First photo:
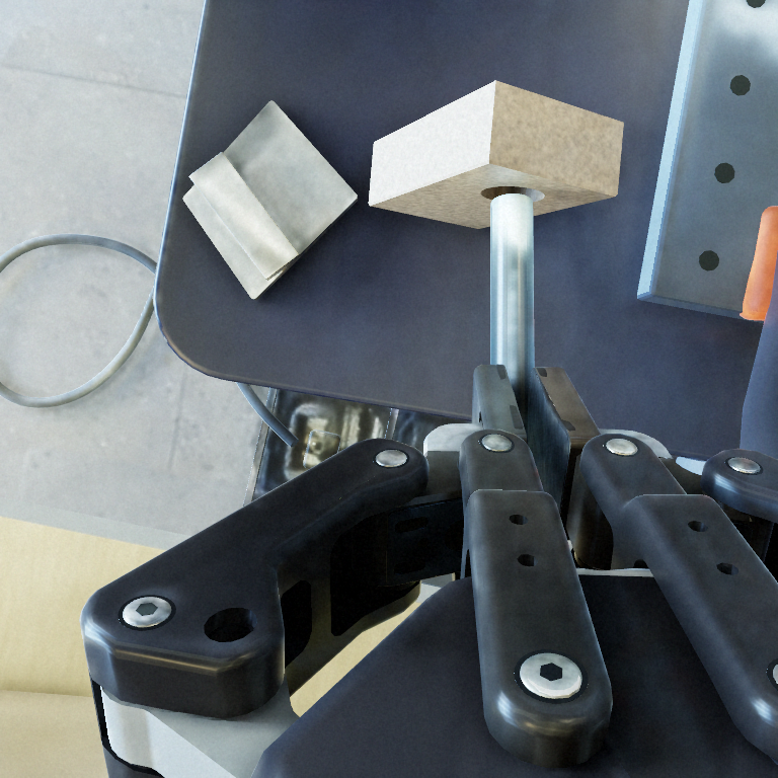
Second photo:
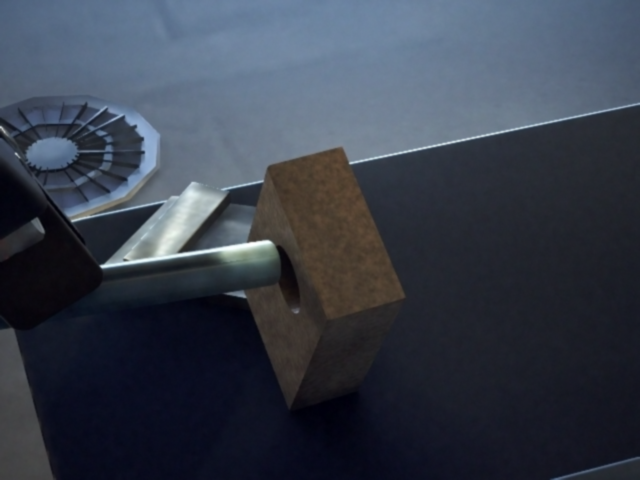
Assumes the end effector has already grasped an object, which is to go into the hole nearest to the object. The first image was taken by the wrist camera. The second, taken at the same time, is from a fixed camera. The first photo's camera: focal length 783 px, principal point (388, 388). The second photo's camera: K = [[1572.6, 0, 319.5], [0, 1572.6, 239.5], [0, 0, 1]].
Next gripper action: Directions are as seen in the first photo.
Swing the object's back end 5° left and 10° farther from the camera, pivoting on its leading end. Shift the object 5.3 mm farther from the camera. Then slide it straight in.
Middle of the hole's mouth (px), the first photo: (512, 194)
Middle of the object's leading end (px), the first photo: (511, 201)
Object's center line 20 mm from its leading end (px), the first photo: (512, 281)
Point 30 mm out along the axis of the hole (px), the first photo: (501, 316)
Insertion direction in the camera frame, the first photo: [0.09, -1.00, 0.00]
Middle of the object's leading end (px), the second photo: (272, 262)
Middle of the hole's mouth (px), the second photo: (286, 279)
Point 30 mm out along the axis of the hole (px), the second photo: (157, 315)
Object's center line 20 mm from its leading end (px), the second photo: (187, 275)
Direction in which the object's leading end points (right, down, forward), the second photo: [0.89, -0.13, 0.44]
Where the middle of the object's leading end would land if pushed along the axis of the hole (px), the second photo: (284, 258)
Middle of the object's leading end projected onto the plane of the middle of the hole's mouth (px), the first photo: (512, 189)

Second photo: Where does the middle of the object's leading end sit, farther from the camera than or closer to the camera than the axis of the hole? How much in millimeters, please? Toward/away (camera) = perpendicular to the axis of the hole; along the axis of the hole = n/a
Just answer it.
2.8 mm closer

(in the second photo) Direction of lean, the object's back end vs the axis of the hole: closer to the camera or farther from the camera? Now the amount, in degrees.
10° closer
